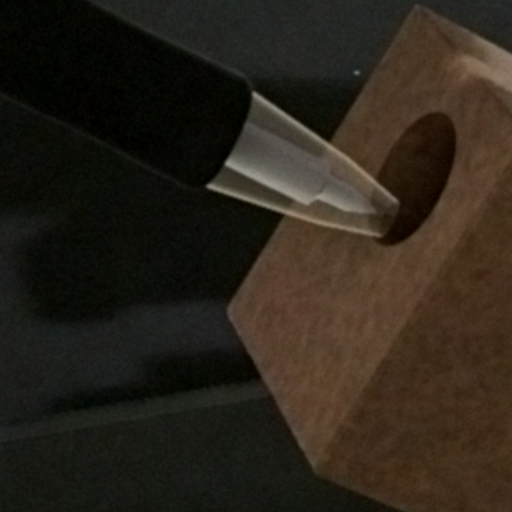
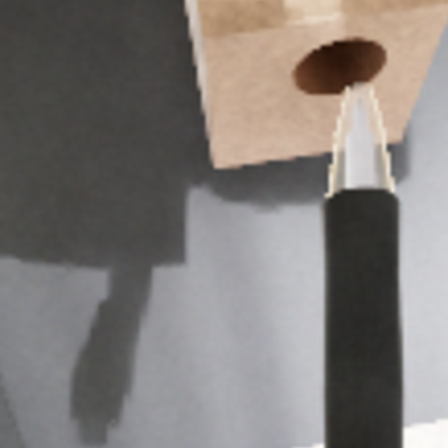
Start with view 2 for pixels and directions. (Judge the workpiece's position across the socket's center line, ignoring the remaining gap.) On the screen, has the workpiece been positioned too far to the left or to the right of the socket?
It has been positioned too far to the right.
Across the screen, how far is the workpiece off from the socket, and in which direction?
2 mm to the right
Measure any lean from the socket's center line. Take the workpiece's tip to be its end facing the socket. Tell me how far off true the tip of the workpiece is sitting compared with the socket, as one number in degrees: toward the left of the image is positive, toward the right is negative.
-10°
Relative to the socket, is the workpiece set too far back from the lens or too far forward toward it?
Too far back from the lens, 4 mm.
